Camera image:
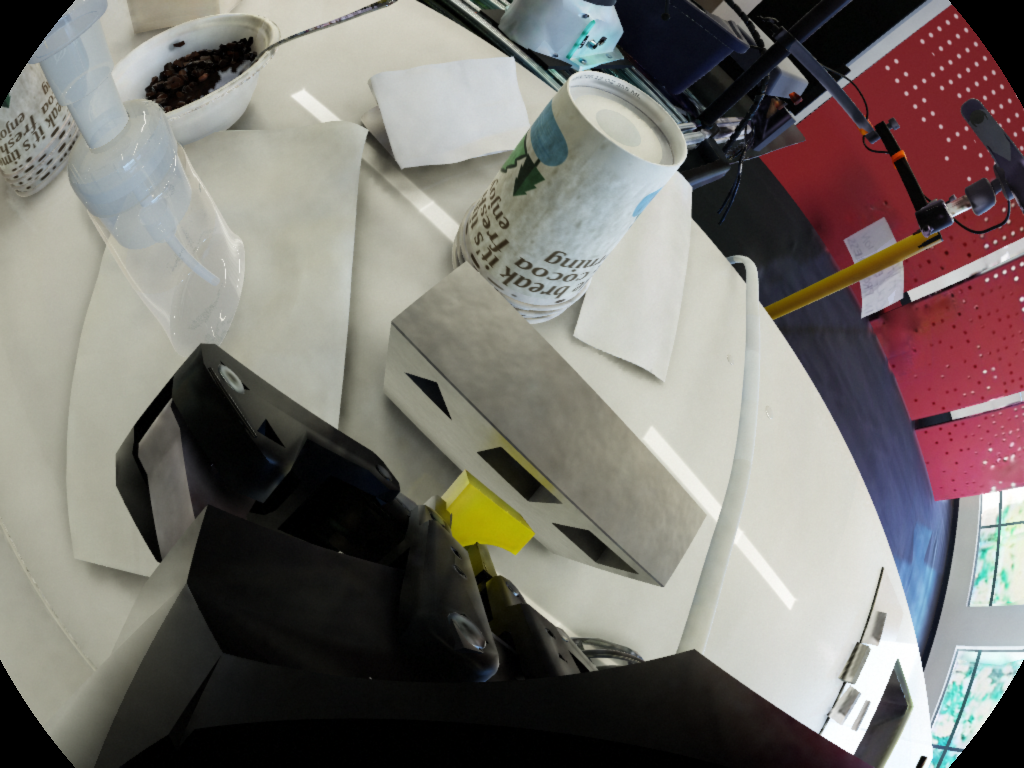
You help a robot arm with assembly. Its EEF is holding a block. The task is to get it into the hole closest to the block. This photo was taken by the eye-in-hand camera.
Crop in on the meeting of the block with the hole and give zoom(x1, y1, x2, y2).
zoom(430, 380, 610, 560)
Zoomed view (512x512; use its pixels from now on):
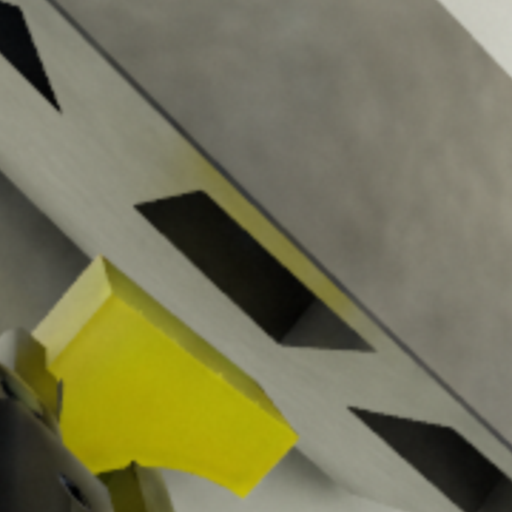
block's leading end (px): [194, 336]
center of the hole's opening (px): [246, 275]
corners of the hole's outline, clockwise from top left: [132, 205], [203, 184], [380, 354], [279, 345]
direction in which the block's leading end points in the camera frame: [0.65, -0.75, 0.14]
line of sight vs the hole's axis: 76°
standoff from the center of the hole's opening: 10 mm
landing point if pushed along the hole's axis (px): [244, 278]
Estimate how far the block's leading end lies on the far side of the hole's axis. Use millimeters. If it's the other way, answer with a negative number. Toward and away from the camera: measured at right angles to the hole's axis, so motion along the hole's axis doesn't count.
2
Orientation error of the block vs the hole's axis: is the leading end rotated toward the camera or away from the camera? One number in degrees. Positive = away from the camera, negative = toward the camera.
-16
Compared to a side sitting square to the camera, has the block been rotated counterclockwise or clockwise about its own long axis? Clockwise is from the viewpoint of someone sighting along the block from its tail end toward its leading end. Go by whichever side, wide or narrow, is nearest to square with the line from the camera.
clockwise
